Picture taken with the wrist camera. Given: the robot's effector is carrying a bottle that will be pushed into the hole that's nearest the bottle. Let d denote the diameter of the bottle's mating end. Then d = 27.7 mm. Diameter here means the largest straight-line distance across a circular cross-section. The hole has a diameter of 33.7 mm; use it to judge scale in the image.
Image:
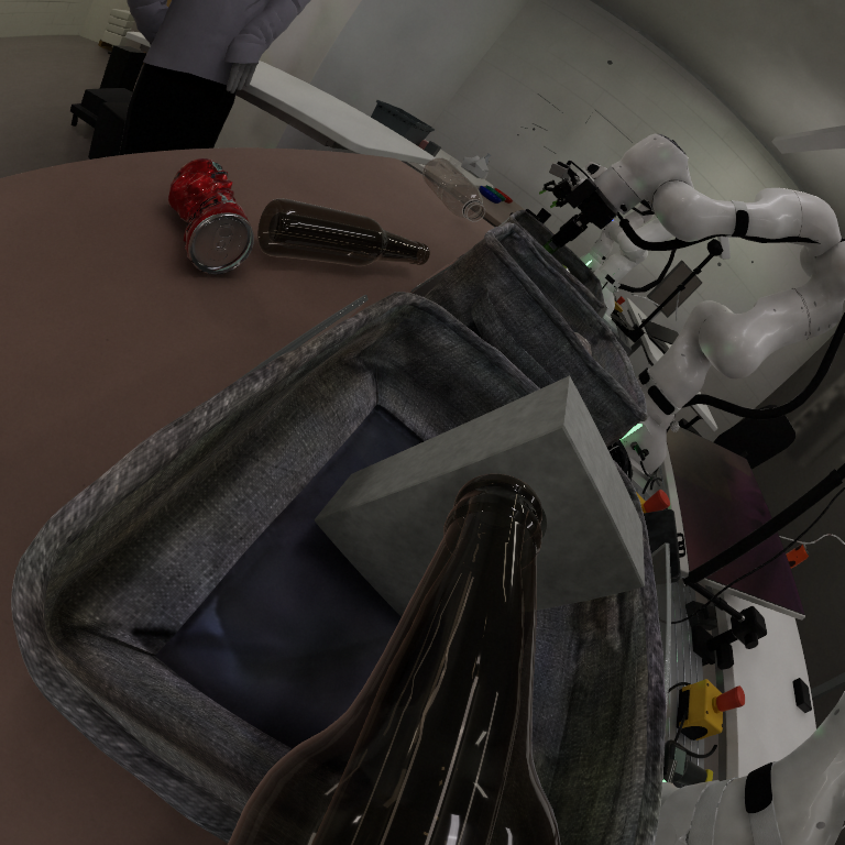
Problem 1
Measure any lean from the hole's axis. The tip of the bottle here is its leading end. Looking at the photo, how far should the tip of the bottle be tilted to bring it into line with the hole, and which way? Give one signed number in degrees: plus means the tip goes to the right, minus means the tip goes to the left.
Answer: 4°
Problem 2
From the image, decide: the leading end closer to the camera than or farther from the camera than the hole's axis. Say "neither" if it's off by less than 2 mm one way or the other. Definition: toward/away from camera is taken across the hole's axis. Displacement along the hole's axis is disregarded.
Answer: Closer
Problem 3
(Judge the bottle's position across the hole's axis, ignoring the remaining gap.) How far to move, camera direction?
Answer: 18 mm away from the camera.
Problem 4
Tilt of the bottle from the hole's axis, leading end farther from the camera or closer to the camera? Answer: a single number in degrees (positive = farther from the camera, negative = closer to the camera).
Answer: +1
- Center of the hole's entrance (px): (498, 520)
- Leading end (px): (499, 505)
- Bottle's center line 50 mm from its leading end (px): (463, 654)
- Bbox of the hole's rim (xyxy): [452, 481, 546, 554]
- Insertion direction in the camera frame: [0.35, -0.48, 0.80]
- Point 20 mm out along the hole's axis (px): (484, 562)
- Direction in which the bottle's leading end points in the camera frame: [0.28, -0.49, 0.82]
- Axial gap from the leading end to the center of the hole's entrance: 13 mm
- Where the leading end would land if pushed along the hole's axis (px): (507, 479)
